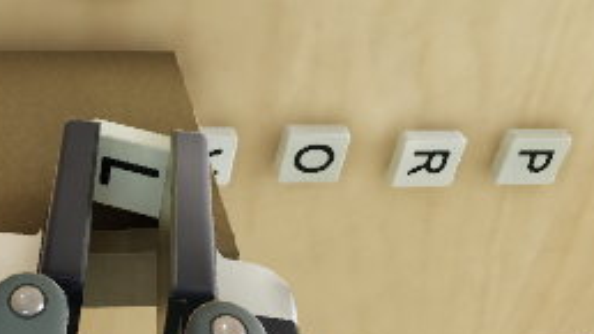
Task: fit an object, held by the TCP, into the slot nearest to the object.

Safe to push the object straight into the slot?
No. Roll the object 20.4 degrees counterclockwise, as seen from its tail end. Then guide it straight in.
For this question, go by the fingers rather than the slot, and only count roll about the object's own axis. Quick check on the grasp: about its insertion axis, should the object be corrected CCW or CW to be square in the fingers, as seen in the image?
CCW
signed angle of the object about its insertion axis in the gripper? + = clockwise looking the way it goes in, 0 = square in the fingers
+9.2°
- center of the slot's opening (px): [115, 211]
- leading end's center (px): [125, 203]
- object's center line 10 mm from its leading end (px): [131, 167]
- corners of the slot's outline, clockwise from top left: [56, 194], [168, 193], [177, 228], [59, 230]
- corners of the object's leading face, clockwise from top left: [83, 184], [172, 207], [169, 222], [79, 198]
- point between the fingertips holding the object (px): [130, 162]
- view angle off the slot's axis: 43.1 degrees
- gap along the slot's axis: 2.7 mm
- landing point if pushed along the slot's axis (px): [124, 212]
